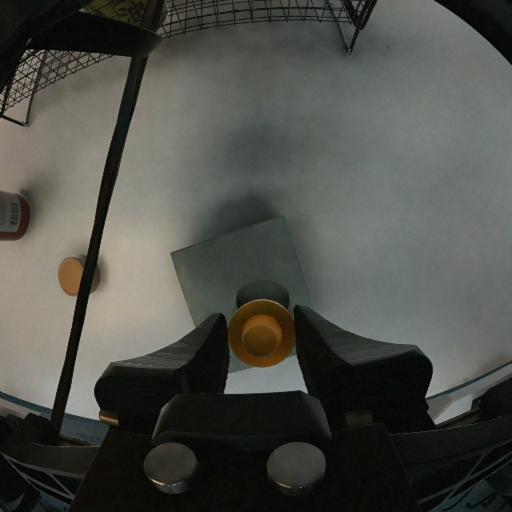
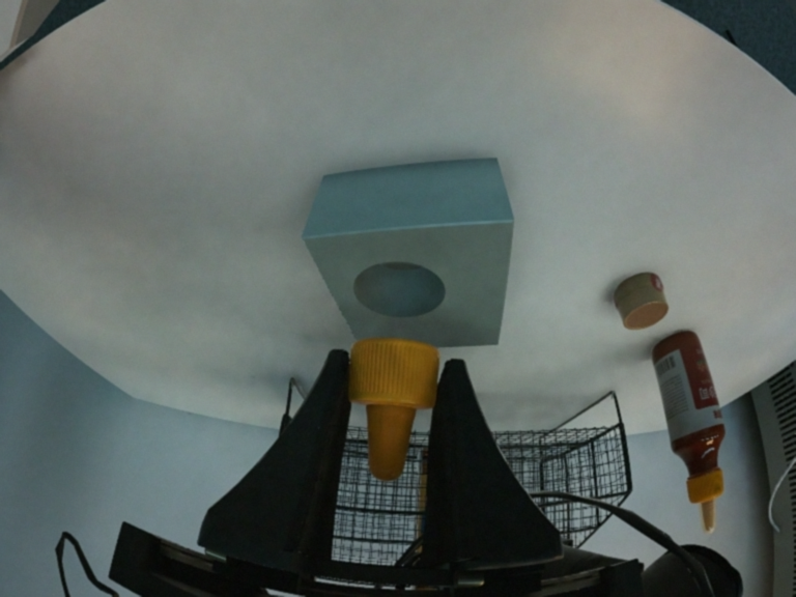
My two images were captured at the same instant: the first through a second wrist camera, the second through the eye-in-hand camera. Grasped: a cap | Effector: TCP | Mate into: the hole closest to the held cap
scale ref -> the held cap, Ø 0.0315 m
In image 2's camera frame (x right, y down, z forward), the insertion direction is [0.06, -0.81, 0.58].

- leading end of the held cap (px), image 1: (262, 330)
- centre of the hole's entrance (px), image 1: (262, 310)
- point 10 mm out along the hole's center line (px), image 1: (262, 314)
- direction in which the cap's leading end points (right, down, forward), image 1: [0.04, 0.19, 0.98]
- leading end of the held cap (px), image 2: (395, 349)
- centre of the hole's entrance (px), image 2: (399, 292)
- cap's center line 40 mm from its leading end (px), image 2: (386, 463)
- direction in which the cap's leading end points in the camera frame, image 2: [0.07, -0.92, 0.37]
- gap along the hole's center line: 28 mm
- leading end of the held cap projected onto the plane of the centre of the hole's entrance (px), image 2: (400, 287)
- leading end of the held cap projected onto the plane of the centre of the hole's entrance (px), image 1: (262, 315)
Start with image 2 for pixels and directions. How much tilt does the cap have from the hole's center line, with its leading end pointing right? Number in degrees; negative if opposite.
0.5
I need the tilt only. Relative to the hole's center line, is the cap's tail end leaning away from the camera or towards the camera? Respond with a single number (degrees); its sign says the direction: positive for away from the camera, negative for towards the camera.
13.4
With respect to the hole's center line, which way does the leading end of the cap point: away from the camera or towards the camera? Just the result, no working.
towards
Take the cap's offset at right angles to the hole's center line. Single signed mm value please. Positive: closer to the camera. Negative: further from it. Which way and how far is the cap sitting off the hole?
3
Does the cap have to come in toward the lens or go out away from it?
out
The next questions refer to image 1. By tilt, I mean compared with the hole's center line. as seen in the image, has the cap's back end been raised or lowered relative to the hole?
it's been raised.
